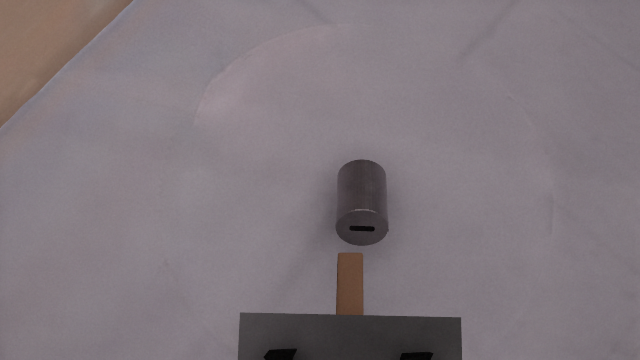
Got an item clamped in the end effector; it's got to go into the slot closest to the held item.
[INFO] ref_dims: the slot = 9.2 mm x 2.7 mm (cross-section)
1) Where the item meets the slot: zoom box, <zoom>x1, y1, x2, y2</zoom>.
<zoom>240, 160, 430, 350</zoom>
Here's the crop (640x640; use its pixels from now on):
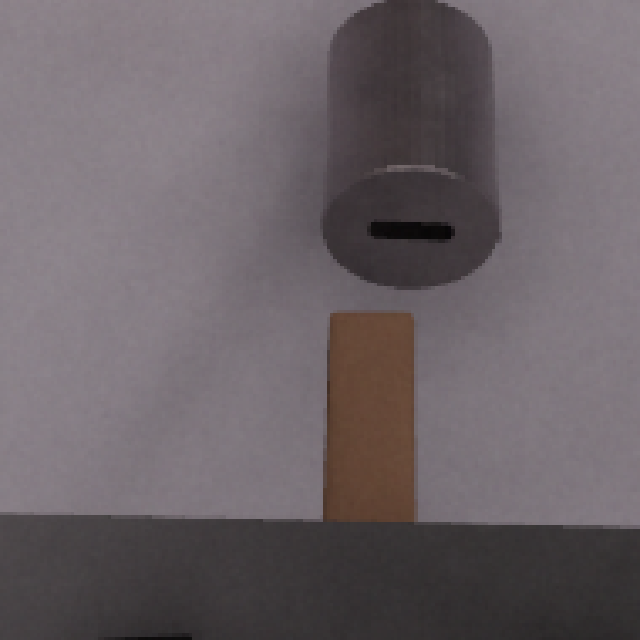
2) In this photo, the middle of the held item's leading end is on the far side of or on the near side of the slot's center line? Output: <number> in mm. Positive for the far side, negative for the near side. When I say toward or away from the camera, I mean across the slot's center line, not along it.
-6
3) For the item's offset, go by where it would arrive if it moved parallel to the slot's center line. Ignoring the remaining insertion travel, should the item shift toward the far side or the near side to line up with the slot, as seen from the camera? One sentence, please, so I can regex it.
It should shift toward the far side.
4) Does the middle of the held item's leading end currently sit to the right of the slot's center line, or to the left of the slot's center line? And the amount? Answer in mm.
Left, 4 mm
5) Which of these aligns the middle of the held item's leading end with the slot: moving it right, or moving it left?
Right
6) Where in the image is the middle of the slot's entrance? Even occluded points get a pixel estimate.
(410, 231)
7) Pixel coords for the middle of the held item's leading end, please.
(371, 314)
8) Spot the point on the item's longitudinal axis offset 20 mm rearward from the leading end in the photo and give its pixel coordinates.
(369, 482)
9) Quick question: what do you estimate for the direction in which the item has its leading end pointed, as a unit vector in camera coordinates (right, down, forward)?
[0.04, -0.69, 0.72]
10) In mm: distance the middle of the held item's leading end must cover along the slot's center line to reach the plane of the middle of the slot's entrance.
16 mm
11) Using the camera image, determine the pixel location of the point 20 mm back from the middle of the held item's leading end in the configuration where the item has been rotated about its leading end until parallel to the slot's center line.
(369, 481)
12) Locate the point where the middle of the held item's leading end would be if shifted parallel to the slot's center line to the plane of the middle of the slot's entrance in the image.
(373, 194)
